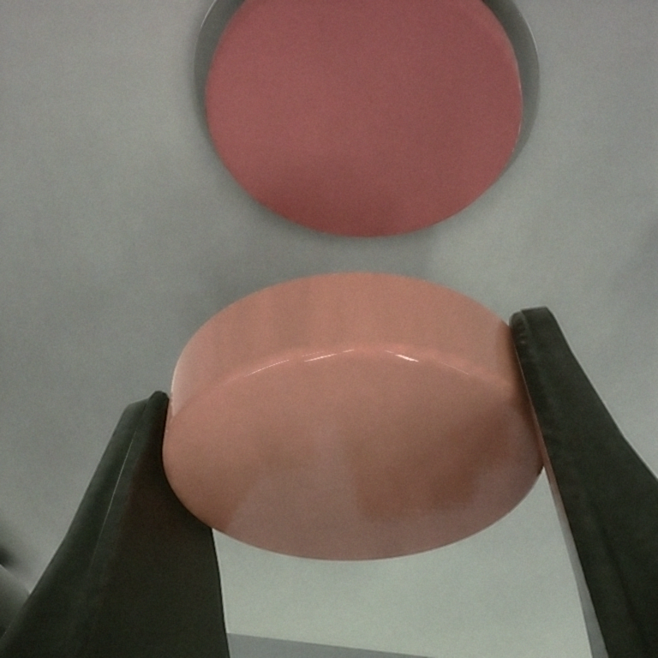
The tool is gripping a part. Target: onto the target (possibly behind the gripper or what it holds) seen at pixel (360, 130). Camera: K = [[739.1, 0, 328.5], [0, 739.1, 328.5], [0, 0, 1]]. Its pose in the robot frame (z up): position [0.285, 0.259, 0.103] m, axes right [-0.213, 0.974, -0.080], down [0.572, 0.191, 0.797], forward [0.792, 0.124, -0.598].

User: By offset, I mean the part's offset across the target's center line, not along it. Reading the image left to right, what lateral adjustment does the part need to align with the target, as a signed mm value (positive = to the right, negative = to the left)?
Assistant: -1.9 mm

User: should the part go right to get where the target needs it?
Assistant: no

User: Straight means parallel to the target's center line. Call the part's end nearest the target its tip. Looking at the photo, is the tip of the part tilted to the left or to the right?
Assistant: To the left.

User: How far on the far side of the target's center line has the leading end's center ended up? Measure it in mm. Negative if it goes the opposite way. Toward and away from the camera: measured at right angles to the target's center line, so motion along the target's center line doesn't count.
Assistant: +27.4

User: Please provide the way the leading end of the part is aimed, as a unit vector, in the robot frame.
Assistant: [0.13, -0.06, -0.99]

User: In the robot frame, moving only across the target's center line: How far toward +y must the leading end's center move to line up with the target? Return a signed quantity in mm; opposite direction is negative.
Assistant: -7.1

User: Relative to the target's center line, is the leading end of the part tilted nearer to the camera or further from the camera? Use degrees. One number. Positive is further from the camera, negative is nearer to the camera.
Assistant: +7

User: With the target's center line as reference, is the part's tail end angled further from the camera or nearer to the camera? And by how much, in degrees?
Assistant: nearer, 7°

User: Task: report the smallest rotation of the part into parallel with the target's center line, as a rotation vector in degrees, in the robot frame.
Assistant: [4, 7, 0]

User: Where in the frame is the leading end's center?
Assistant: (351, 402)

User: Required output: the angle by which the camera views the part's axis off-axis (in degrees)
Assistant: 52°

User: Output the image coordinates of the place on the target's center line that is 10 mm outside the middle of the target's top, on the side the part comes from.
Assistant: (357, 173)

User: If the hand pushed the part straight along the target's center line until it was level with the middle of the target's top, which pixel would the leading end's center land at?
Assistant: (362, 251)

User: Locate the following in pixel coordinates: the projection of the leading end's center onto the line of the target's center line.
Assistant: (347, 290)

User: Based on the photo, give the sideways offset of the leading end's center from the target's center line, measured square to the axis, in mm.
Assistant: 27.4 mm
